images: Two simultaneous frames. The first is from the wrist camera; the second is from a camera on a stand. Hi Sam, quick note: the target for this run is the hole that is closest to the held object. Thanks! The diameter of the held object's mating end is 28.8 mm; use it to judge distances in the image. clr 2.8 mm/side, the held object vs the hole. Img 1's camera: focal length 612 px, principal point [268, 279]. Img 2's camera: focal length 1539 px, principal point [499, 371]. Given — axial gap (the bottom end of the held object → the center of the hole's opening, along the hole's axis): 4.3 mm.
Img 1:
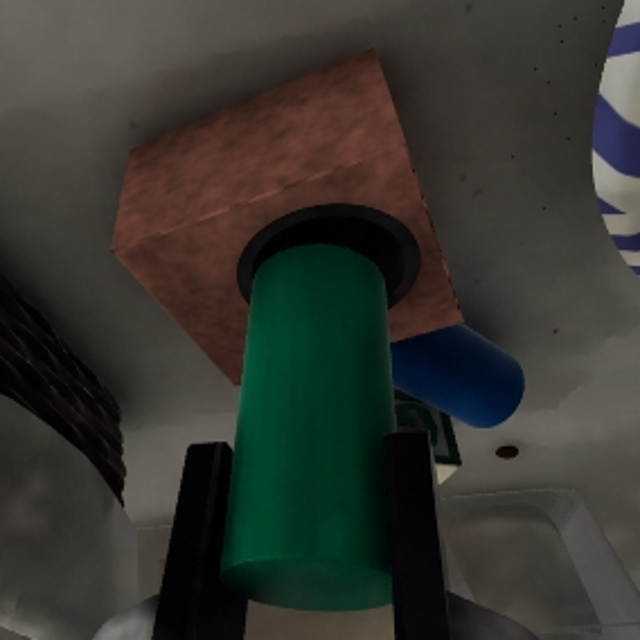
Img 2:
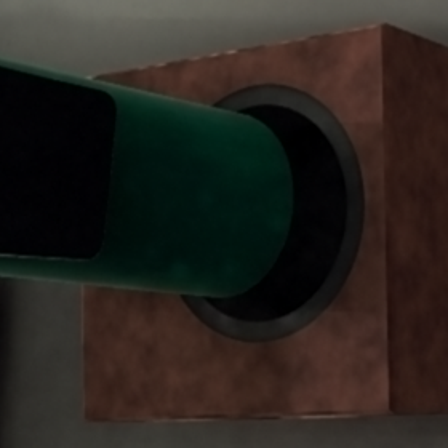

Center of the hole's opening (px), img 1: [328, 273]
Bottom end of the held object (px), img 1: [318, 289]
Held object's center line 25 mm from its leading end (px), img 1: [316, 388]
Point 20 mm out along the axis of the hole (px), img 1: [339, 347]
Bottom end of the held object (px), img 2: [228, 206]
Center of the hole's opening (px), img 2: [258, 213]
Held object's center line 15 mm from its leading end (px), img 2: [154, 193]
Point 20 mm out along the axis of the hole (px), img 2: [171, 198]
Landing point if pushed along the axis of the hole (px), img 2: [246, 209]
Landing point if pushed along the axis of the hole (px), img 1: [316, 274]
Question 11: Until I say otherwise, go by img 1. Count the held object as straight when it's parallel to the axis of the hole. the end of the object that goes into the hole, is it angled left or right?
right
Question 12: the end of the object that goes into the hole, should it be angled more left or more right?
left
